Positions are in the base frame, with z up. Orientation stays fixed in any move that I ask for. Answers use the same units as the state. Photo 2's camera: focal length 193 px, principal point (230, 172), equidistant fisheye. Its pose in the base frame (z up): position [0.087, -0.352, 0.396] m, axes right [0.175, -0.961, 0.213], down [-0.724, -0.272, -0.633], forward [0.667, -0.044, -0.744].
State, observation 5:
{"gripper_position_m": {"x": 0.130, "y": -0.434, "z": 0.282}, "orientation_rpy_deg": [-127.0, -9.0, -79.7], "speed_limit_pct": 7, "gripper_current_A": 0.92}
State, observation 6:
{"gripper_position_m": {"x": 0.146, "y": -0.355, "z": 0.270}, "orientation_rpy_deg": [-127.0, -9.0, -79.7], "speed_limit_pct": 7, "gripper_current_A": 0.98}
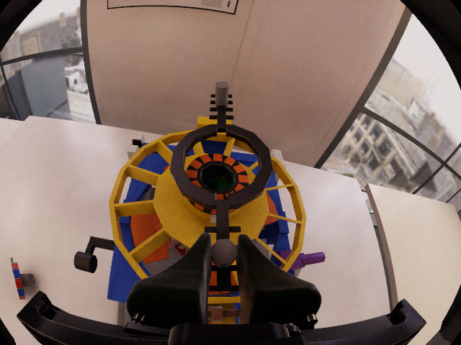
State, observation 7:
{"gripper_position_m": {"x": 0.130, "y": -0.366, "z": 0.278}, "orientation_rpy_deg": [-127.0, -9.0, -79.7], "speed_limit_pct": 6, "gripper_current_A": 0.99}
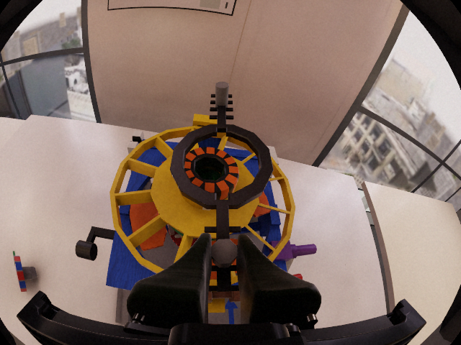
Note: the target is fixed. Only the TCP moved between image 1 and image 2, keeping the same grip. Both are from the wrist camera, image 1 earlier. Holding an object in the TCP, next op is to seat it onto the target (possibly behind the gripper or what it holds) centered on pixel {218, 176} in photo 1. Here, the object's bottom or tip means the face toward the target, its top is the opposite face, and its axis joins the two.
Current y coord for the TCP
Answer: -0.366 m
